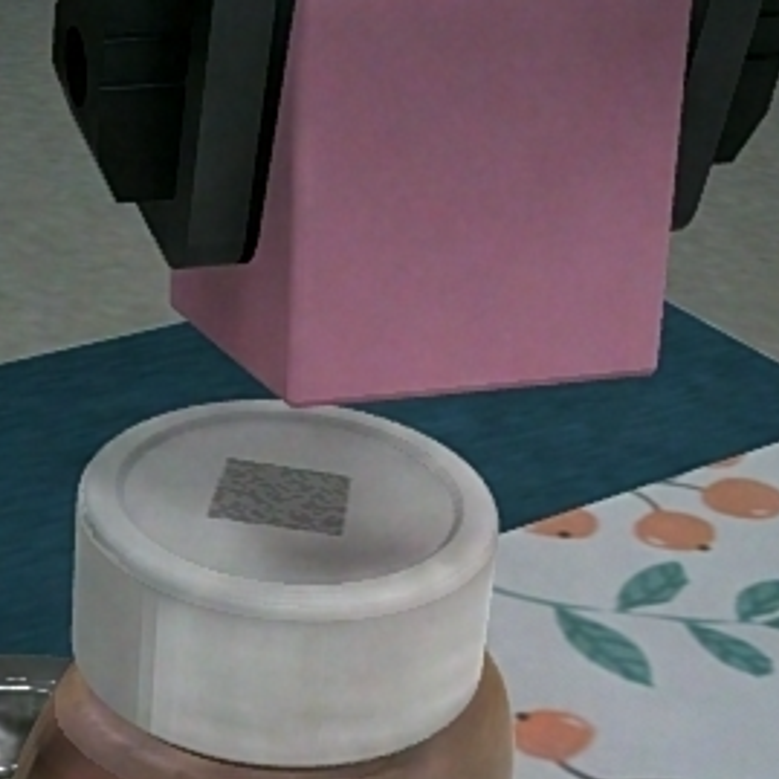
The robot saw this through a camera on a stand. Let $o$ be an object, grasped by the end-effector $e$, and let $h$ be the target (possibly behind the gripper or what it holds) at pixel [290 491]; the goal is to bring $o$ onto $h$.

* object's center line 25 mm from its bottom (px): [420, 57]
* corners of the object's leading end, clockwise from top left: [166, 308], [504, 283], [667, 376], [289, 411]
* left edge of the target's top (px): [79, 471]
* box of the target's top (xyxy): [79, 394, 498, 605]
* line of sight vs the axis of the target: 60.7°
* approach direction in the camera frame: [-0.08, 0.82, 0.57]
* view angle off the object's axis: 74.1°
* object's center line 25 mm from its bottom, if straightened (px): [438, 71]
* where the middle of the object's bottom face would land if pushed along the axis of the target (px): [388, 515]
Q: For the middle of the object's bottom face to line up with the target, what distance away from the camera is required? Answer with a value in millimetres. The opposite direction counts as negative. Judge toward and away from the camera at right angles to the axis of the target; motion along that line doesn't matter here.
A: 2.6
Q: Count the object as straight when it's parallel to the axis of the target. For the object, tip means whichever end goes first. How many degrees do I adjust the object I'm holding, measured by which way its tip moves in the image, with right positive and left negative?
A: -3.5°
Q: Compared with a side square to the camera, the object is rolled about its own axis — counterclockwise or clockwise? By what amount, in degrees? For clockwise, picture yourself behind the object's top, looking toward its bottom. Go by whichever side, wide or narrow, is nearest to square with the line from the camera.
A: counterclockwise, 24.0°
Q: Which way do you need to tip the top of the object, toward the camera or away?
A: toward
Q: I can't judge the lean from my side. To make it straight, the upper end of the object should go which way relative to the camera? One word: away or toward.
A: toward
